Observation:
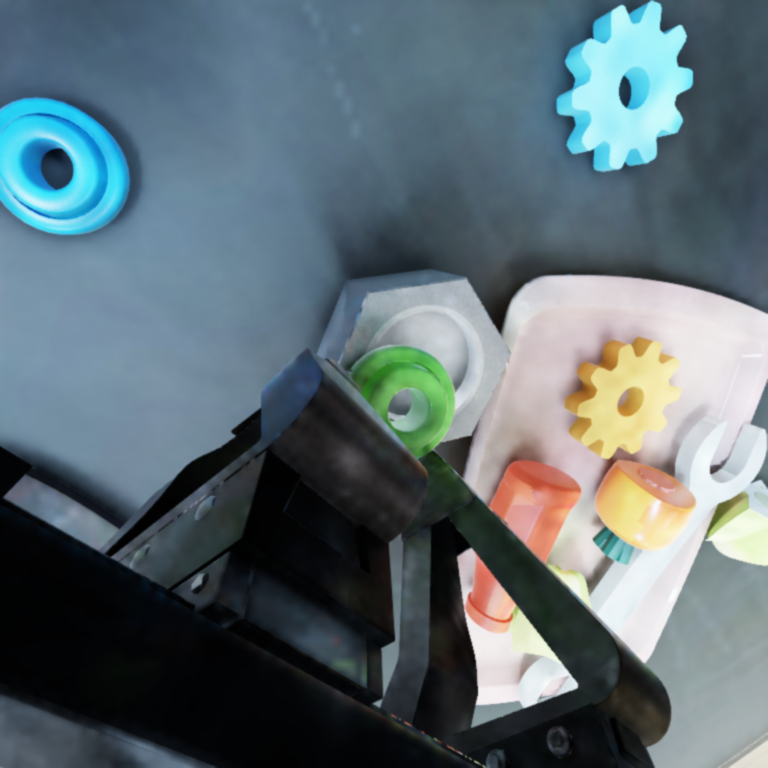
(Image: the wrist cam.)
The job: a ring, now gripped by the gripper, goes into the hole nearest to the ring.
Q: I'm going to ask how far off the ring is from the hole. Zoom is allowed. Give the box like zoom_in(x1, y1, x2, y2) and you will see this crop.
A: zoom_in(250, 210, 550, 510)
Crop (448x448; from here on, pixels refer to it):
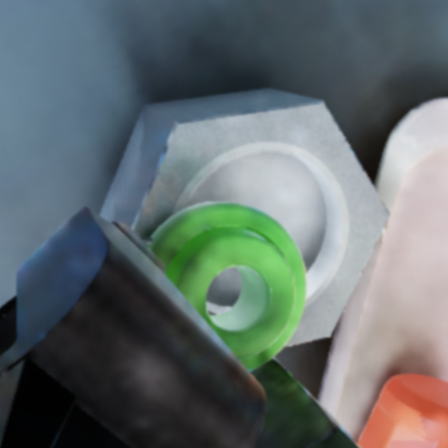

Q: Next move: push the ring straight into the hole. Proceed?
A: Not yet. Tilt the ring's back end 2.7 degrees left and 10.0 degrees down in the image, pivoting on its leading end. Shift the ring 13.2 mm right and 6.4 mm up in the image. Then push it straight in.

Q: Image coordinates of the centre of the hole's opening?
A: (260, 239)

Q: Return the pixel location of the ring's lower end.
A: (214, 287)

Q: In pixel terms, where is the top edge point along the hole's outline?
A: (263, 149)

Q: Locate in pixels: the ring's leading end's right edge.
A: (292, 278)

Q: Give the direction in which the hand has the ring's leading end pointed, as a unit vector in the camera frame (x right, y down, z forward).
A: [-0.32, -0.14, 0.94]

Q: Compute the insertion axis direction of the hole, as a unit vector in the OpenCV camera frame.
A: [-0.28, -0.31, 0.91]

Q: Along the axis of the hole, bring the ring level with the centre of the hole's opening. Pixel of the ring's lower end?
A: (202, 273)

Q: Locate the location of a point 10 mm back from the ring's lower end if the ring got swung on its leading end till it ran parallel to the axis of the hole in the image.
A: (229, 305)
